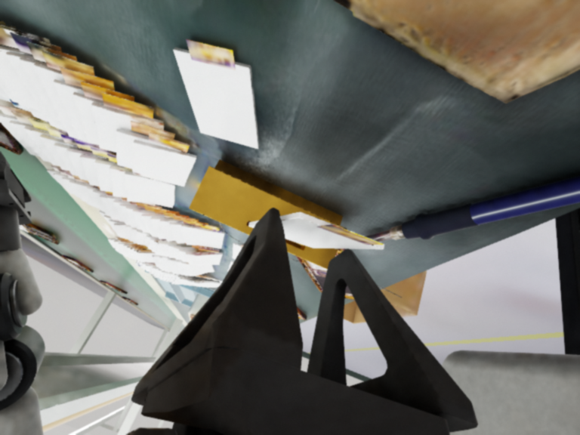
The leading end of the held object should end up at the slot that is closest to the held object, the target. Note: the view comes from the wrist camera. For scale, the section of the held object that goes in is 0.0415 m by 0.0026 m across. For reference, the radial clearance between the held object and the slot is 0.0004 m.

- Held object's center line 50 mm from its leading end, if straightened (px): (296, 235)
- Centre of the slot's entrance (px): (276, 235)

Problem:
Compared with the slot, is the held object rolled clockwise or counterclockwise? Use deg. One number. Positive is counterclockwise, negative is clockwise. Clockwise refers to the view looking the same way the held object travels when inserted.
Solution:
7

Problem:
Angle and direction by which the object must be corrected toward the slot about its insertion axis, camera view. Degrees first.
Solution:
7° clockwise
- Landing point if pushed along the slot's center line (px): (276, 236)
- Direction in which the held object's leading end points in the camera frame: [-0.44, 0.06, 0.89]
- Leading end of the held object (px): (282, 235)

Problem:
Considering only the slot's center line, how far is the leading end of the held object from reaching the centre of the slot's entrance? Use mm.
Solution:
Hard to tell when looking along the axis: roughly 21 to 43 mm. A look from the side would help.
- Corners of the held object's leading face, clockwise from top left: (249, 222), (313, 244), (312, 248), (247, 226)
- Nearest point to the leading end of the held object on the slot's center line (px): (282, 235)

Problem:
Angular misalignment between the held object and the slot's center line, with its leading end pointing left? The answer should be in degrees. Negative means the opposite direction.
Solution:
19

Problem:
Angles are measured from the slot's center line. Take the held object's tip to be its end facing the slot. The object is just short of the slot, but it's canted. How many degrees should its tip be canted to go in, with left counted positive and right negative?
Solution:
-19°

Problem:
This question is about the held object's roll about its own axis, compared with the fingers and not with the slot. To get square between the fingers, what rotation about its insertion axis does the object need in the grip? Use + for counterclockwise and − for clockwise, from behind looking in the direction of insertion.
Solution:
-8°

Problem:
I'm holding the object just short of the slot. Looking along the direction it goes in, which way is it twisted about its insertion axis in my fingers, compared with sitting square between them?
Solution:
Counterclockwise
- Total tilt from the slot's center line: 19°
